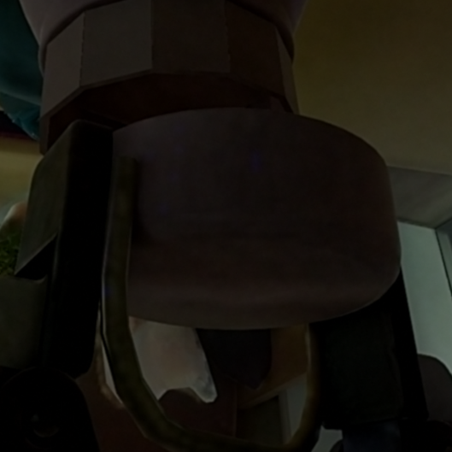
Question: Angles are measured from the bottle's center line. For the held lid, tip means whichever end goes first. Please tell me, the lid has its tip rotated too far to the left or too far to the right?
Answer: Too far to the right.

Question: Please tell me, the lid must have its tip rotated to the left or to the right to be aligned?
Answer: To the left.

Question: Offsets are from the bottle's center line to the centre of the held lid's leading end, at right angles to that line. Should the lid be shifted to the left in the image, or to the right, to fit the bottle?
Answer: It should be shifted to the left.
